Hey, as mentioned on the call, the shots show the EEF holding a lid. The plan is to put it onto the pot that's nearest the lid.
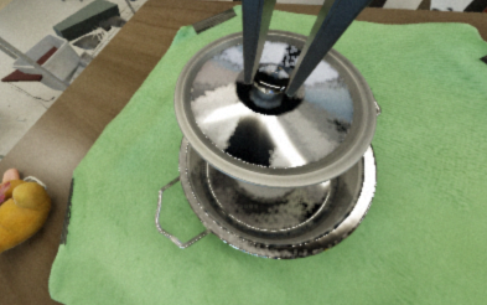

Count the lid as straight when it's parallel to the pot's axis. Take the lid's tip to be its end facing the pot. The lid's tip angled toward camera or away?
toward
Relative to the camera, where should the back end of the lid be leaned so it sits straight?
Toward the camera
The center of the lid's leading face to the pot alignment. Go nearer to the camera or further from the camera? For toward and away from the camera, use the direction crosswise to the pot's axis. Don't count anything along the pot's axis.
nearer
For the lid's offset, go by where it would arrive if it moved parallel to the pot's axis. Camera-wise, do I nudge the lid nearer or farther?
nearer
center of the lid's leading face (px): [267, 92]
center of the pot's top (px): [263, 148]
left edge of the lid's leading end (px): [187, 86]
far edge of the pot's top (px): [264, 76]
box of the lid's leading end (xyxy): [186, 38, 358, 173]
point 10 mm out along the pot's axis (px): [263, 141]
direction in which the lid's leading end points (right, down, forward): [0.07, 0.48, 0.88]
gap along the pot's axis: 16.2 mm
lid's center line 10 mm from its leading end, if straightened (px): [267, 79]
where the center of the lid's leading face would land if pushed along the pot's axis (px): [266, 109]
